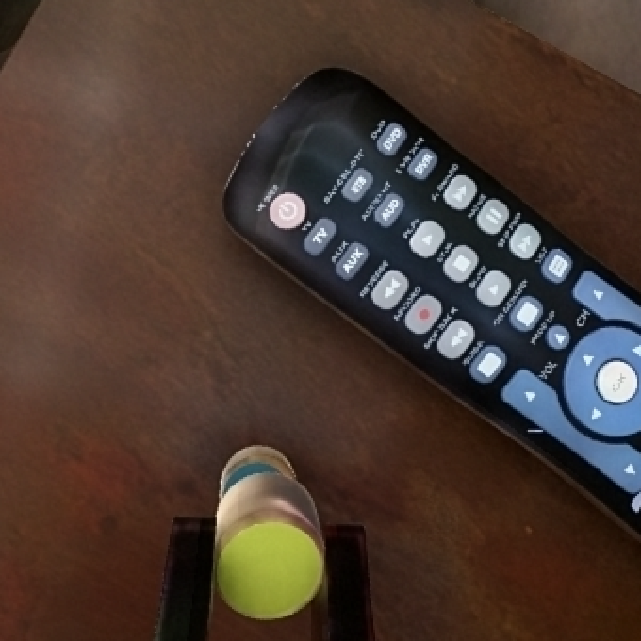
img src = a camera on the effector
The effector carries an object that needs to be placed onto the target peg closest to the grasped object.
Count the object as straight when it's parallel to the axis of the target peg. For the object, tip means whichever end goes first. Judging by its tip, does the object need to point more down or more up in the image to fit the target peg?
down
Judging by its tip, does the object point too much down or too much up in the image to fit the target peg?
up
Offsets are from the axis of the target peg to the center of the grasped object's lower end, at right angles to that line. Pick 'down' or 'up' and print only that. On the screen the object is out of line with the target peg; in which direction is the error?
up
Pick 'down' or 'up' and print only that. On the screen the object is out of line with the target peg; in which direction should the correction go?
down
